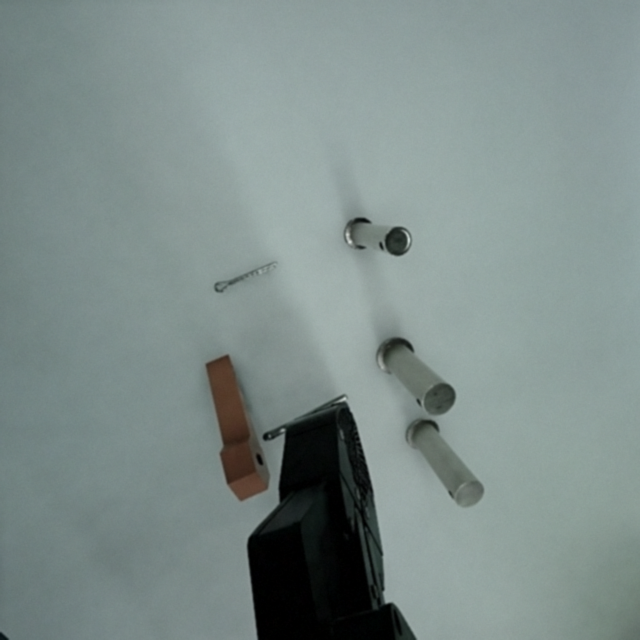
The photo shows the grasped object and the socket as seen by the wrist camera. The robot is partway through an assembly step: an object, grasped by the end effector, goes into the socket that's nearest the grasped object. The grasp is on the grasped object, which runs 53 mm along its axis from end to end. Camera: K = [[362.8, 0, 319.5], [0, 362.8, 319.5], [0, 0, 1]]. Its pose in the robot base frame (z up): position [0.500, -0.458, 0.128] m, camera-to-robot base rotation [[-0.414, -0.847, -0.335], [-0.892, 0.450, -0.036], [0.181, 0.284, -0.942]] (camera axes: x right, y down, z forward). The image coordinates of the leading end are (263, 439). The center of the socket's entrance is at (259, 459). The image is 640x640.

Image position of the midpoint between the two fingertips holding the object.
(324, 409)
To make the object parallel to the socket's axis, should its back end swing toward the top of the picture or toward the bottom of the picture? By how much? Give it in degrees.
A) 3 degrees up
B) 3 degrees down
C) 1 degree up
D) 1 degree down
B
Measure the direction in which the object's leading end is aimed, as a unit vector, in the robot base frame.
[0.02, 1.00, 0.02]
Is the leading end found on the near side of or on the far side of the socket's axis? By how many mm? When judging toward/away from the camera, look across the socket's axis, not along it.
Unclear from this view: probably between 2.0 mm to the near side and 8.0 mm to the far side. I'd look again from closer, or from another side.
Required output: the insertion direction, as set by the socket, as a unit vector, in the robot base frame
[0.08, 1.00, 0.00]
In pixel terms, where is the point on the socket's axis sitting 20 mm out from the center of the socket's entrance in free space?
(292, 444)
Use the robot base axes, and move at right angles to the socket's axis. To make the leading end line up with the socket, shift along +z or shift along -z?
+z
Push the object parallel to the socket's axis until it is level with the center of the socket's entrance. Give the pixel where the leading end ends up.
(254, 442)
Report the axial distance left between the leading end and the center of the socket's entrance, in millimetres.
5.3
